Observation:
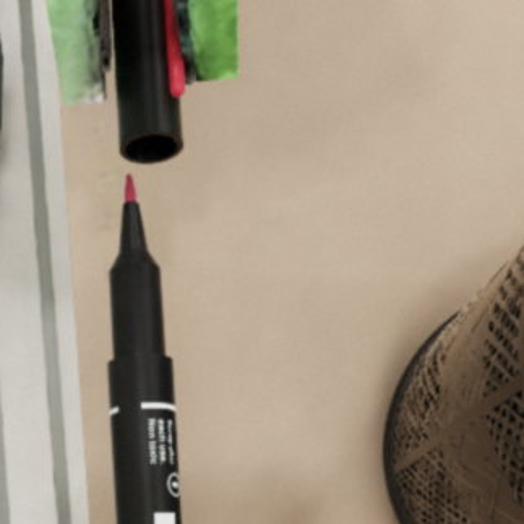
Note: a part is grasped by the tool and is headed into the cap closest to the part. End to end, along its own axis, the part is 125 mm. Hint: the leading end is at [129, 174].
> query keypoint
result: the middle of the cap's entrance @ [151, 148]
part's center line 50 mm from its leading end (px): [146, 478]
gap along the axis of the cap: 5.8 mm
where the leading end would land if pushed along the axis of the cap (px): [126, 139]
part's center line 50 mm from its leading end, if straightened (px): [148, 477]

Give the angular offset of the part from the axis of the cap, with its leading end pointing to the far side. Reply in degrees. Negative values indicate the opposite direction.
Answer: -1

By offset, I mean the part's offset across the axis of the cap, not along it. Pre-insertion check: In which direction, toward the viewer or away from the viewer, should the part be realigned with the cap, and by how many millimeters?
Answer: Away from the viewer, 3.9 mm

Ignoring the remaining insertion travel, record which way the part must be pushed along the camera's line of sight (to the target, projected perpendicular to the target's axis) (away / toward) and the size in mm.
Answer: Away, 3.9 mm
